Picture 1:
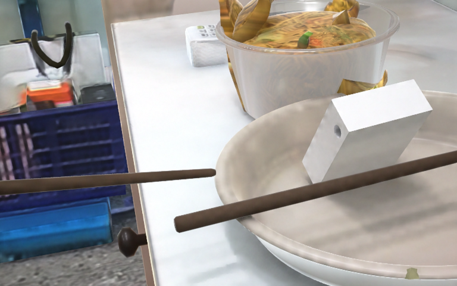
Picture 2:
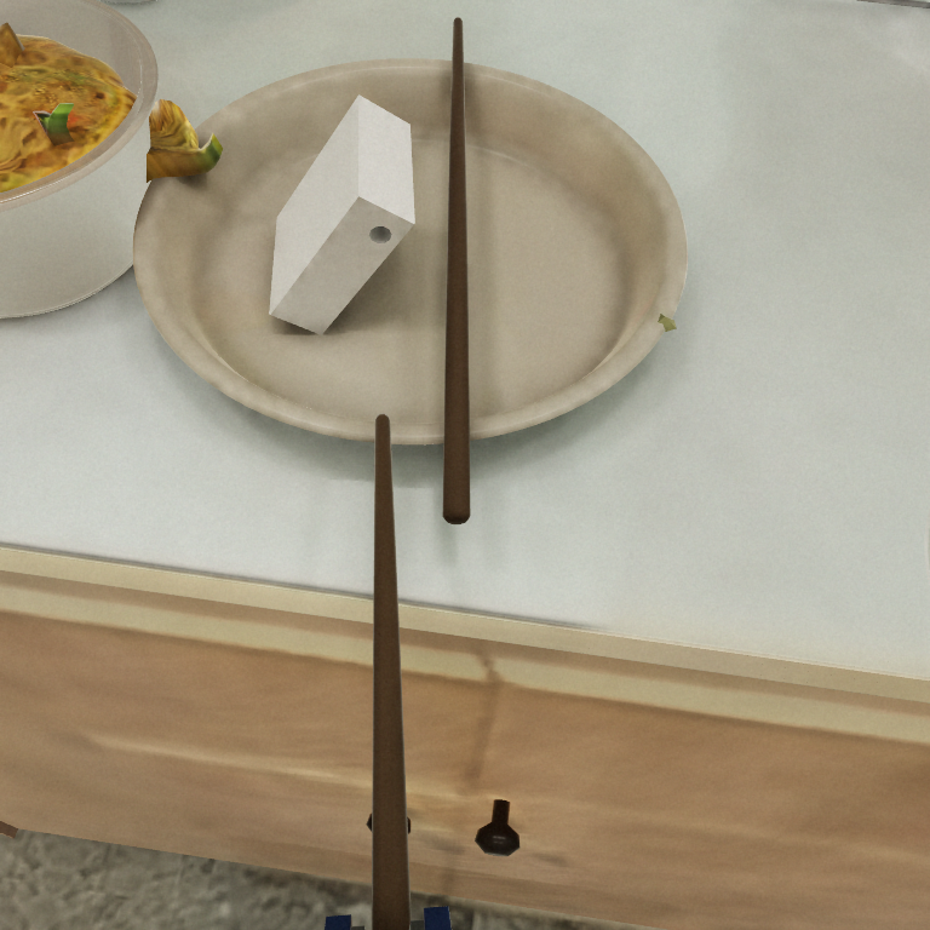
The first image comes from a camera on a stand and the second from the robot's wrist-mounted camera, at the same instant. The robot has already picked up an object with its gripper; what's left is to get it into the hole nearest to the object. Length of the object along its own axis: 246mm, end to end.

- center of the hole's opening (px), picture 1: (337, 131)
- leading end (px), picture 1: (214, 172)
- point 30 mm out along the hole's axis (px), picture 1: (284, 145)
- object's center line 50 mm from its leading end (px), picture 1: (112, 179)
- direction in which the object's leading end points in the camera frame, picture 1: [0.91, -0.05, 0.41]
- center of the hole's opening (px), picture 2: (380, 235)
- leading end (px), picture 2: (382, 416)
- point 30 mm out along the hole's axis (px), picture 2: (381, 305)
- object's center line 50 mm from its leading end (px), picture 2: (385, 559)
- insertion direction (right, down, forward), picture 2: [-0.06, -0.84, 0.54]
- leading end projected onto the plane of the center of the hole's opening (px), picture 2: (379, 246)
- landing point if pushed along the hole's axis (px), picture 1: (337, 139)
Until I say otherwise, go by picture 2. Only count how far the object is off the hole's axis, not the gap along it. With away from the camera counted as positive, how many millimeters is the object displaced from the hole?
5 mm
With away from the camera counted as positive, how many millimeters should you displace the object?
-5 mm
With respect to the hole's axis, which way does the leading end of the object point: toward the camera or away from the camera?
away
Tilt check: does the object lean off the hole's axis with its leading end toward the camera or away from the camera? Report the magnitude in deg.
away, 12 deg
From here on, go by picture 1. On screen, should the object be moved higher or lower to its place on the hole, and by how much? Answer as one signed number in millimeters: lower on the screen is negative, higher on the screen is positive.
+4 mm
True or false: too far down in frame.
True
